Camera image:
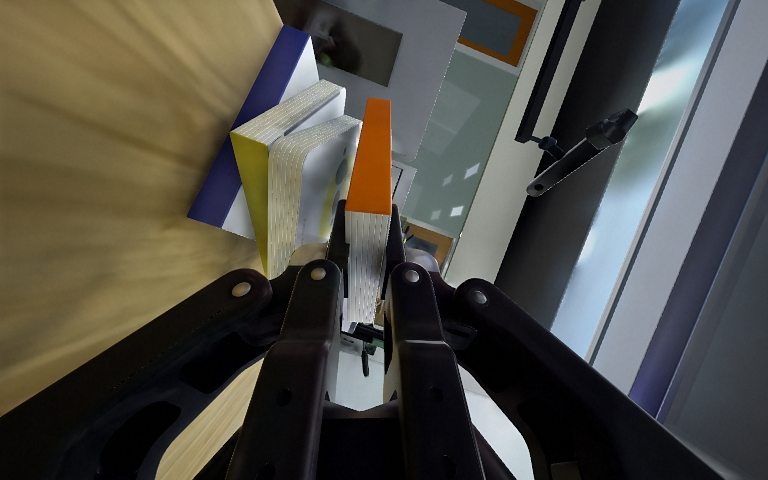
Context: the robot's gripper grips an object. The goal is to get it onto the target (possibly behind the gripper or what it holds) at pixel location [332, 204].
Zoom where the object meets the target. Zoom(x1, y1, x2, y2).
zoom(170, 0, 540, 370)
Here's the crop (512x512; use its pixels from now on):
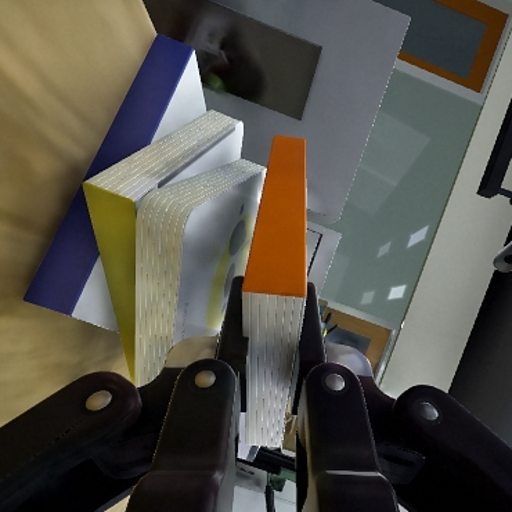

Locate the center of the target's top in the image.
(224, 283)

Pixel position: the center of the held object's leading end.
(258, 292)

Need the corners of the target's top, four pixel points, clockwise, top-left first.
(186, 214), (271, 165), (238, 308), (167, 430)

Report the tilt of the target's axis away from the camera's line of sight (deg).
78 degrees

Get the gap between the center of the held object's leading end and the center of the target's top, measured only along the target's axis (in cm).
1.7 cm

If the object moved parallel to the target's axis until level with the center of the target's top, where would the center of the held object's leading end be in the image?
(219, 279)

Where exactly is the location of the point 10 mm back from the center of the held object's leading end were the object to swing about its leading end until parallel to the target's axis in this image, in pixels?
(280, 299)

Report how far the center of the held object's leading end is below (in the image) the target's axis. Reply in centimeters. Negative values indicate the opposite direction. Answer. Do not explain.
-0.1

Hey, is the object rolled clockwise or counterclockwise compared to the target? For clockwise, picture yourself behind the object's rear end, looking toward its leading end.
Counterclockwise

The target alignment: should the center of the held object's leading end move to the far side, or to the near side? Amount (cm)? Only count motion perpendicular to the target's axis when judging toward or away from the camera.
Hard to tell from this view: somewhere between 0.9 cm to the far side and 2.2 cm to the far side. I'd look again from closer, or from another side.

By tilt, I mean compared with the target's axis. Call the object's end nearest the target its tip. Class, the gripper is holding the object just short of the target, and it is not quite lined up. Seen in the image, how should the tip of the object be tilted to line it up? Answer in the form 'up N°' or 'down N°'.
up 14°

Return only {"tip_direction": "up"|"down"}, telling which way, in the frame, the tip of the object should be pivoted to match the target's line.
{"tip_direction": "up"}

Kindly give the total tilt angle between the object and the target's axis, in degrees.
14 degrees
